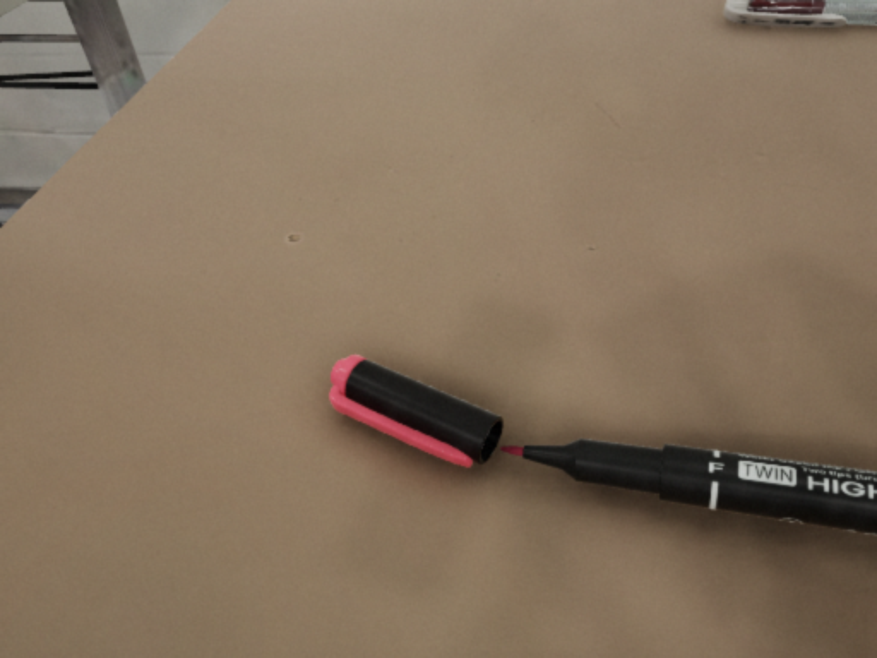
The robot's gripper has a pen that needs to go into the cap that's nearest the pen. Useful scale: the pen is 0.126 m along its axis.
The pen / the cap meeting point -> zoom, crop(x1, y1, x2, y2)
crop(470, 320, 690, 540)
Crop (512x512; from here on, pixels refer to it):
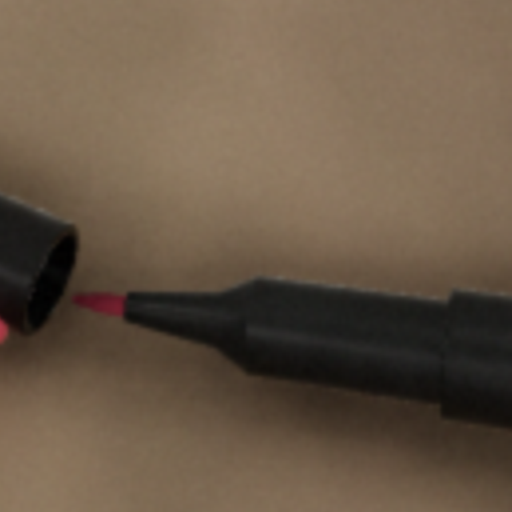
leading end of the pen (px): (71, 298)
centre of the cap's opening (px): (51, 280)
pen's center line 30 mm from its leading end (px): (431, 351)
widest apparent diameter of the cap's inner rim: 101 px
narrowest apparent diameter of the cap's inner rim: 28 px
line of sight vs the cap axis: 74 degrees
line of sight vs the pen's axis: 75 degrees
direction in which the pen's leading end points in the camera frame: [-0.93, -0.08, 0.36]
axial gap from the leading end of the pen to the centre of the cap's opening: 1.7 mm
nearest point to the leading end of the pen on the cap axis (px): (69, 288)
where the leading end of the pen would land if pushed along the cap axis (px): (54, 290)
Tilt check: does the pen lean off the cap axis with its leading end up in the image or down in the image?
down
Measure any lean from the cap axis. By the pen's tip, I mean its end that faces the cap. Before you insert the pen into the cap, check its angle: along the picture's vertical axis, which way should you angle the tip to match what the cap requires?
Up
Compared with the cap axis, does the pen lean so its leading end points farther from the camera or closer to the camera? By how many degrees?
0 degrees
